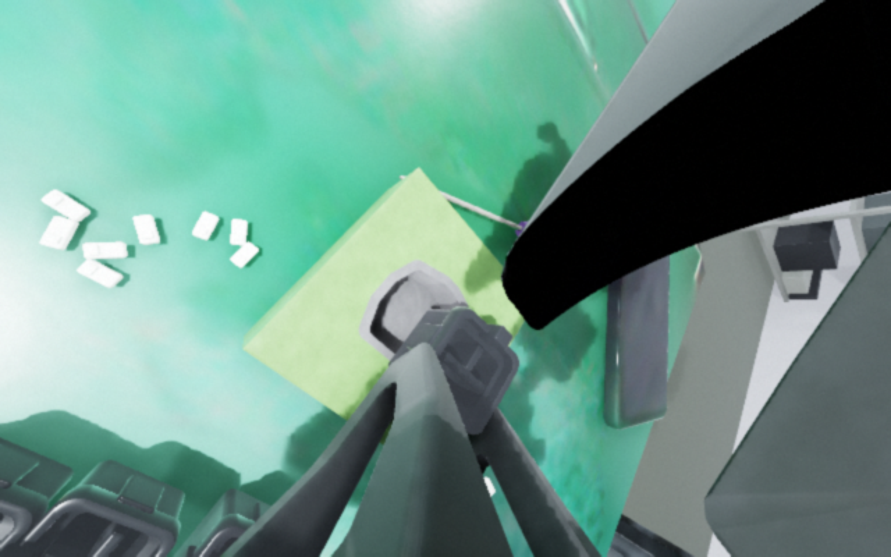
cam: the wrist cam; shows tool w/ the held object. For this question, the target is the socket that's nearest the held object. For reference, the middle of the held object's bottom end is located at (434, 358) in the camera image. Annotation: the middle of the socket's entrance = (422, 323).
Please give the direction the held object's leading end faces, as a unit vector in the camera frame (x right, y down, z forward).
[-0.52, 0.05, 0.85]

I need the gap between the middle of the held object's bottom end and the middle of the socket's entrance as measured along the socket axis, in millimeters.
2

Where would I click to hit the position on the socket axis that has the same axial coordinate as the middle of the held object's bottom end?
(425, 324)

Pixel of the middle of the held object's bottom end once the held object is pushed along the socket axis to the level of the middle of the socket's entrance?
(431, 357)

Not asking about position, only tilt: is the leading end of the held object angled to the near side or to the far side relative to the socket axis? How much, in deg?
0°

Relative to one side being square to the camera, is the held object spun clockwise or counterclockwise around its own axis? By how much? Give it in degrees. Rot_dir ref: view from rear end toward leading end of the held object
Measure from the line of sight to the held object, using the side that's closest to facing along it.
20° clockwise

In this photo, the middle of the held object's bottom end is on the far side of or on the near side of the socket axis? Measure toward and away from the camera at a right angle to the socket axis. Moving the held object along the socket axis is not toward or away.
far side

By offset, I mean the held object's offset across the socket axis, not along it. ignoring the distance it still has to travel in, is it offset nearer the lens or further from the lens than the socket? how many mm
further from the lens, 7 mm

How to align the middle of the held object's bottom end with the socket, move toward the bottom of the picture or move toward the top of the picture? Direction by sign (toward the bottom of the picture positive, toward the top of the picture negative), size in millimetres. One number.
-11

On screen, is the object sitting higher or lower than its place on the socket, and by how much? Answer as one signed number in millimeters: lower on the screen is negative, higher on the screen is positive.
-11 mm
